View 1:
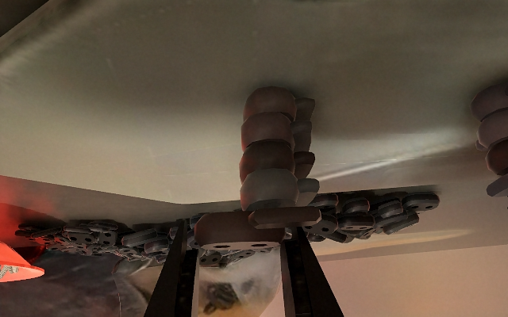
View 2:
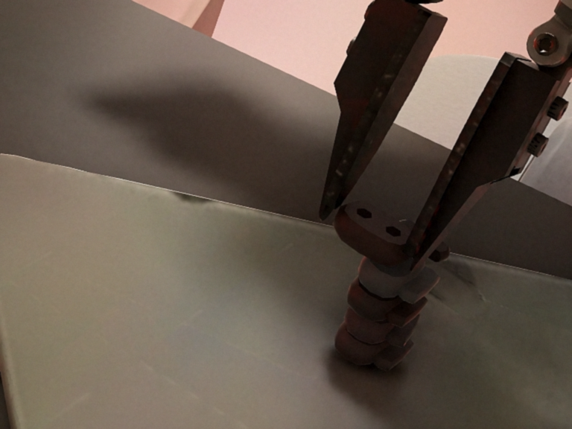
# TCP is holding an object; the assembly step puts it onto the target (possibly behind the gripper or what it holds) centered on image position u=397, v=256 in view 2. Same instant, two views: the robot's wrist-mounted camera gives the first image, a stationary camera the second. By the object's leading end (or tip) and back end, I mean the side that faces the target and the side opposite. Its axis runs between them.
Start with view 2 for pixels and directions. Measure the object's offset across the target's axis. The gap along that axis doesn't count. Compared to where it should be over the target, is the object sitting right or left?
left
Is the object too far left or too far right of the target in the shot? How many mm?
Left, 7.8 mm
